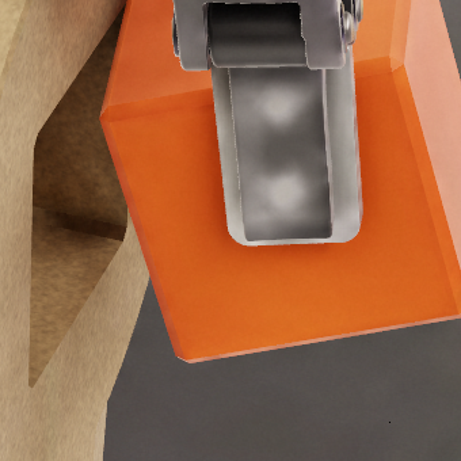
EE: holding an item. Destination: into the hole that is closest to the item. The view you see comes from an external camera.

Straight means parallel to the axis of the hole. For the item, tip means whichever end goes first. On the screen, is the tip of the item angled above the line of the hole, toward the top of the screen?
No

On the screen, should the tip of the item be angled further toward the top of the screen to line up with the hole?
Yes

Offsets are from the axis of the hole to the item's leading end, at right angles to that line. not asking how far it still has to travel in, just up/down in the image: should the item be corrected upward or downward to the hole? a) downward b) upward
a

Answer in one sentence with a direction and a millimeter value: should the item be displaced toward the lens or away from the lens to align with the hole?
It should be displaced 3.9 mm away from the lens.

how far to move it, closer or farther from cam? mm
farther, 3.9 mm

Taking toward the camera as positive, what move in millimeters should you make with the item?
-3.9 mm
